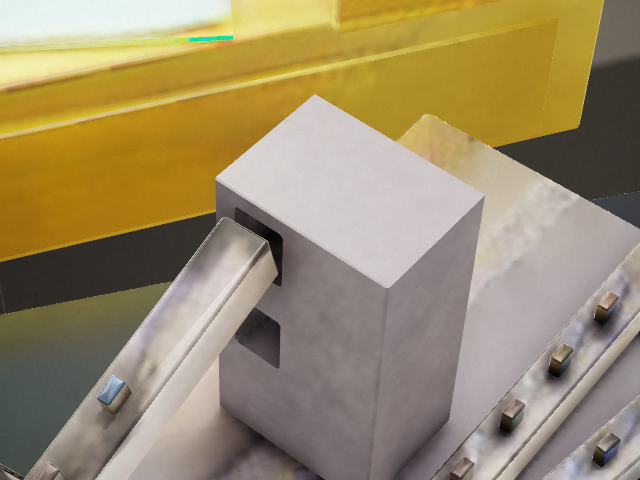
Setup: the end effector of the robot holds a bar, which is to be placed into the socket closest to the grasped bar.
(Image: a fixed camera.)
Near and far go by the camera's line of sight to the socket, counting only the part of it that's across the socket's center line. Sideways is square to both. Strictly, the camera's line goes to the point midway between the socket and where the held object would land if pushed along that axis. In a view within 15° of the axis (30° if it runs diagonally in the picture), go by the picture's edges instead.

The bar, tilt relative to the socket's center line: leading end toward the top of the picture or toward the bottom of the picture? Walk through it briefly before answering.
Leading end at (252, 243)
50 mm back along its center line: (145, 386)
If it were straight, that would be at (128, 352)
The difference has a component of 36.8 px toward the bottom of the picture
At about 3.75 px/mm, that's 36.8 / 3.75 = 9.8 mm
Its rear end leans asin(9.8 / 50) = 11° that way, so its leading end points toward the top of the picture
Final answer: up
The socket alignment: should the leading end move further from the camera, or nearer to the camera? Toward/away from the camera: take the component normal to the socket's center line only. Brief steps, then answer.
Leading end at (252, 243), socket at (258, 247)
Gap along the axis ≈ 3.5 mm
Pushed straight in, it lands at (260, 236)
Its miss has a component of 8.8 px nearer to the camera
Scale that way ≈ 1.78 px/mm
Offset = 8.8 / 1.78 = 4.9 mm
Final answer: further
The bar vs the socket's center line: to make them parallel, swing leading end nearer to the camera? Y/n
no
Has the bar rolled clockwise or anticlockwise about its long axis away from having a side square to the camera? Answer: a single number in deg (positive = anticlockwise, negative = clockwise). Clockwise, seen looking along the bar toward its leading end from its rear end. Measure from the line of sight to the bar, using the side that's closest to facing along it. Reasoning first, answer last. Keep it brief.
Across its leading end, its midline runs from (229, 230) to (275, 257)
Square to the camera, that would run from (229, 226) to (275, 260)
So it's rolled about 22° anticlockwise
Final answer: +22
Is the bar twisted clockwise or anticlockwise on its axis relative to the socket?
clockwise
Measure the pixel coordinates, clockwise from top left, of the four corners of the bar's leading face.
(223, 213), (270, 241), (280, 272), (235, 246)
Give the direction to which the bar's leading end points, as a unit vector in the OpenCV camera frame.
[0.56, -0.77, 0.30]
